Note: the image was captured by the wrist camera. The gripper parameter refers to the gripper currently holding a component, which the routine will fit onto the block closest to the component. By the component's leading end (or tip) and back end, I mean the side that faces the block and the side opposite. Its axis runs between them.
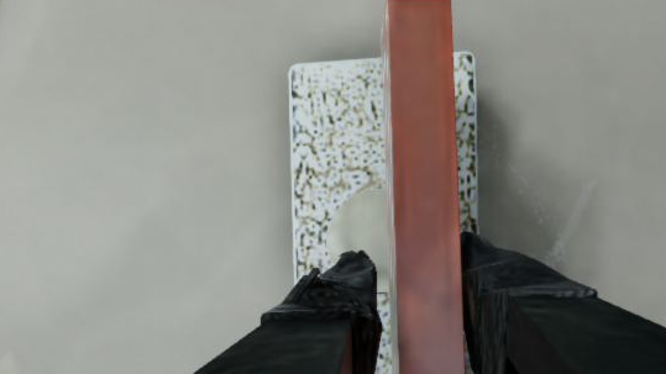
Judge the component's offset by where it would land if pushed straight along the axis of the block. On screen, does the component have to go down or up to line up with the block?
Up
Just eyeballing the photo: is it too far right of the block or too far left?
It's too far right.
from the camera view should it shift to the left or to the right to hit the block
to the left
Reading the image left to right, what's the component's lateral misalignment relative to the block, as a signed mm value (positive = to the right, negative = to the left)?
+4.6 mm
